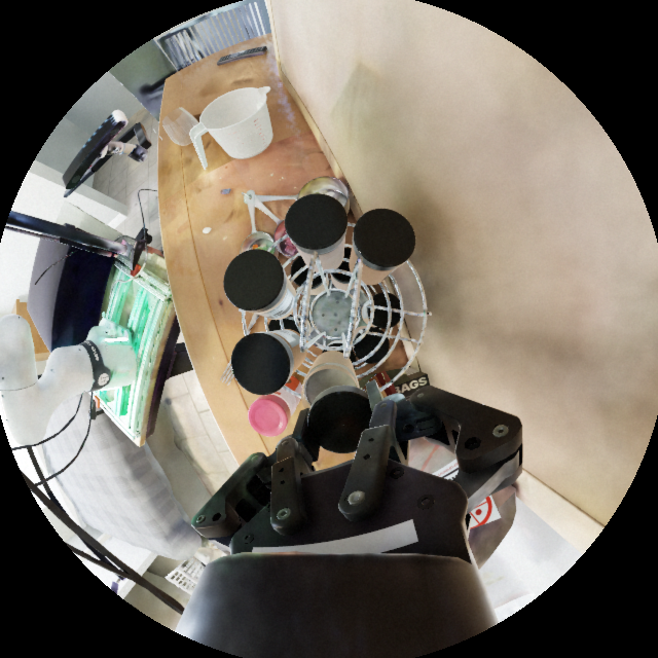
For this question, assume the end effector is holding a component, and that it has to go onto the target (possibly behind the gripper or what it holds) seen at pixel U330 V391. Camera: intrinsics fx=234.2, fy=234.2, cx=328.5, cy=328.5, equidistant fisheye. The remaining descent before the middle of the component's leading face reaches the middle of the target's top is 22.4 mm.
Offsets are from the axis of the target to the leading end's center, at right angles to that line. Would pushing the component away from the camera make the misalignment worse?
Yes

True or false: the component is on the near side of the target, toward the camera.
False

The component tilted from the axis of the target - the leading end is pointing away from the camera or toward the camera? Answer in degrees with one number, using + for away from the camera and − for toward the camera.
-2.8

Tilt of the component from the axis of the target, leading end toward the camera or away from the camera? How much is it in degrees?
Toward, 2.8 deg

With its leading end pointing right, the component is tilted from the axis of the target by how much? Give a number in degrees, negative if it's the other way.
1.1

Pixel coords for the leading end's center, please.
(343, 416)

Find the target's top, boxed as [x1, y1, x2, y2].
[305, 367, 355, 414]

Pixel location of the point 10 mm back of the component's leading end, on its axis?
(343, 423)

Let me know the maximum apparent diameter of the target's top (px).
50 px

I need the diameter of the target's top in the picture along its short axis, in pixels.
47 px

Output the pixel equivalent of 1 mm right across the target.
1.3

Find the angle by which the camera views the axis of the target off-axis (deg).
17.4 deg

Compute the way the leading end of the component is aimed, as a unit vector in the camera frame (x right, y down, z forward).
[0.06, -0.08, 0.99]

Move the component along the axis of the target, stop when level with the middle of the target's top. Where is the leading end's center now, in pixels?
(343, 404)

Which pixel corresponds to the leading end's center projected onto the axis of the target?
(329, 401)

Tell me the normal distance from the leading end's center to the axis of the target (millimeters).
14.1 mm
